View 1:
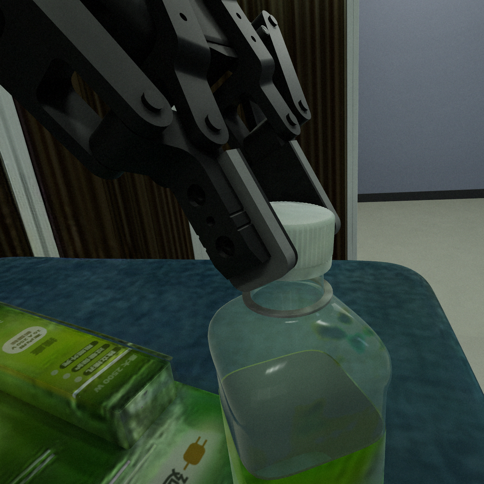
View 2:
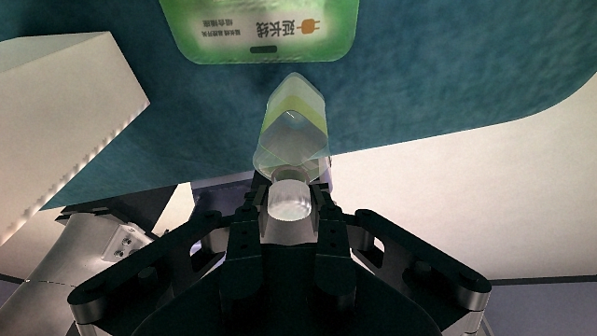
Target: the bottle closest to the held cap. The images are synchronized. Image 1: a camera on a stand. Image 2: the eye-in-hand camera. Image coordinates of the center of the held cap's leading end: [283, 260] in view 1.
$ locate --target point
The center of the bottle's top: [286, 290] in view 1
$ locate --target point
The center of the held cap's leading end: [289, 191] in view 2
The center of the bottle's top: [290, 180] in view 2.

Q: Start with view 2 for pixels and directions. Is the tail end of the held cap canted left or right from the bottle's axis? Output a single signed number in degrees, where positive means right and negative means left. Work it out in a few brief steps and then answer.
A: Leading end at [289, 191]
10 mm back along its center line: [289, 202]
If it were straight, that would be at [288, 202]
The difference has a component of 0.8 px right
At about 1.34 px/mm, that's 0.8 / 1.34 = 0.6 mm
Its tail end leans asin(0.6 / 10) = 3° that way, so its leading end points left
Answer: 3
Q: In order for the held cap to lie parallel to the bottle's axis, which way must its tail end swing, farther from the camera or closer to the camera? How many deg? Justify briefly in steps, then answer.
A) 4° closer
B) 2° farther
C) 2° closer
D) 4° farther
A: If it were straight, the held cap would be seen about 53° from end-on
It's seen about 57° from end-on
Its tail end leans 57 - 53 = 4° farther from the camera, so its leading end points closer to the camera
Answer: A
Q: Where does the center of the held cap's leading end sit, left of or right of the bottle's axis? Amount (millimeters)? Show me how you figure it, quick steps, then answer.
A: Leading end at [289, 191], bottle at [290, 180]
Gap along the axis ≈ 11.5 mm
Pushed straight on, it lands at [290, 180]
Its miss has a component of 0.1 px left
Scale that way ≈ 1.22 px/mm
Offset = 0.1 / 1.22 = 0.1 mm
Answer: Left, 0.1 mm
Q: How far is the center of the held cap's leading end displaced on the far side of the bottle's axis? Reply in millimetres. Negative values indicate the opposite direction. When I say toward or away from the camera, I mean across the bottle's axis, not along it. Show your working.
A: View 2: leading end at [289, 191], bottle at [290, 180]
View 1: leading end at [283, 260], bottle at [286, 290]
Let g be the gap along the axis, d the offset away from view 2's camera, and s the offset to the right in view 2
s ≈ -0.1 mm
In view 2 it looks 8.6 mm out along the axis: 0.76 g + 0.65 d = 8.6
In view 1 it looks 10.1 mm out along the axis: 0.88 g - 0.24 d + 0.41 s = 10.1
Solving: g = 11.5 mm, d = -0.2 mm
Answer: -0.2
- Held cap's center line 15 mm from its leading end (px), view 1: [285, 219]
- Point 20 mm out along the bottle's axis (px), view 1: [282, 237]
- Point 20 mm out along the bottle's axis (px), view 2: [288, 200]
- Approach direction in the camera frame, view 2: [0.03, -0.72, 0.70]
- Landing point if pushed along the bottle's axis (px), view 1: [285, 290]
